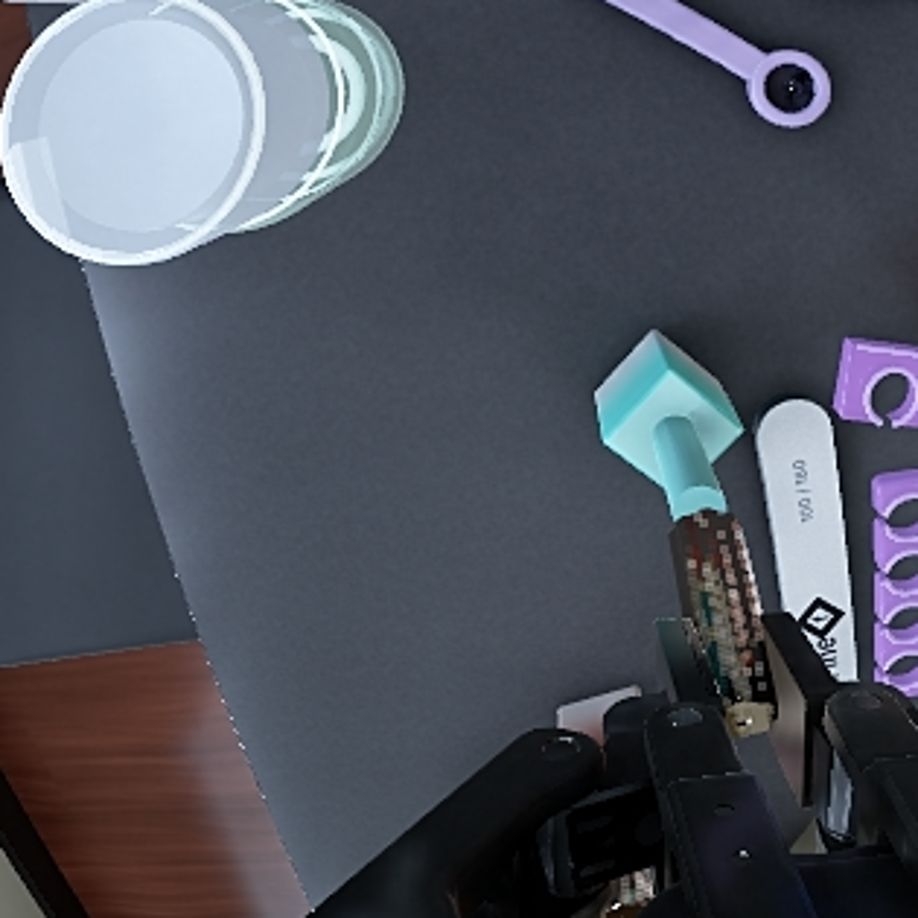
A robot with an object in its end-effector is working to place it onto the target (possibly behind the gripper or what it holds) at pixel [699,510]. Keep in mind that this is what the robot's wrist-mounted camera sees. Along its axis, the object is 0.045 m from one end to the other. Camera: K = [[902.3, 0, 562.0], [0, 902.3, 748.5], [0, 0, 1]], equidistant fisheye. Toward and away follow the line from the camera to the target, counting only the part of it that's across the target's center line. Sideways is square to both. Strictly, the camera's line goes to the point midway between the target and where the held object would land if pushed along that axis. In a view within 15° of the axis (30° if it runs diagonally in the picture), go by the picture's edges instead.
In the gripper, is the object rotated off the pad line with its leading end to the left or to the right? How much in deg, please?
0°
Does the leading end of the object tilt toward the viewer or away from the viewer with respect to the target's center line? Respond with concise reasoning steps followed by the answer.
If it were straight, the object would be seen about 31° from end-on
It's seen about 49° from end-on
Its tail end leans 49 - 31 = 18° away from the viewer, so its leading end points toward the viewer
Answer: Toward
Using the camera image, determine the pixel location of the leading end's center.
[705, 533]
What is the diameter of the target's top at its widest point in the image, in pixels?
55
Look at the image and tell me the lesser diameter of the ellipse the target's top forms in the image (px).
47
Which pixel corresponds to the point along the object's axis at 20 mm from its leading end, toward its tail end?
[721, 610]
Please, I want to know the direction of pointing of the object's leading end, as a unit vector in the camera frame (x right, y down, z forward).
[-0.07, -0.88, 0.47]
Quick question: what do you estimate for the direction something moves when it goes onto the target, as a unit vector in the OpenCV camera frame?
[-0.03, -0.68, 0.73]
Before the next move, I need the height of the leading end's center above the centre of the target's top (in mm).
10.1
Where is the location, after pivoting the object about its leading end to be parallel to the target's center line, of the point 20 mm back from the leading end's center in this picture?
[721, 584]
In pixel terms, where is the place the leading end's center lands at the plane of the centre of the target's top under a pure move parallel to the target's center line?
[697, 510]
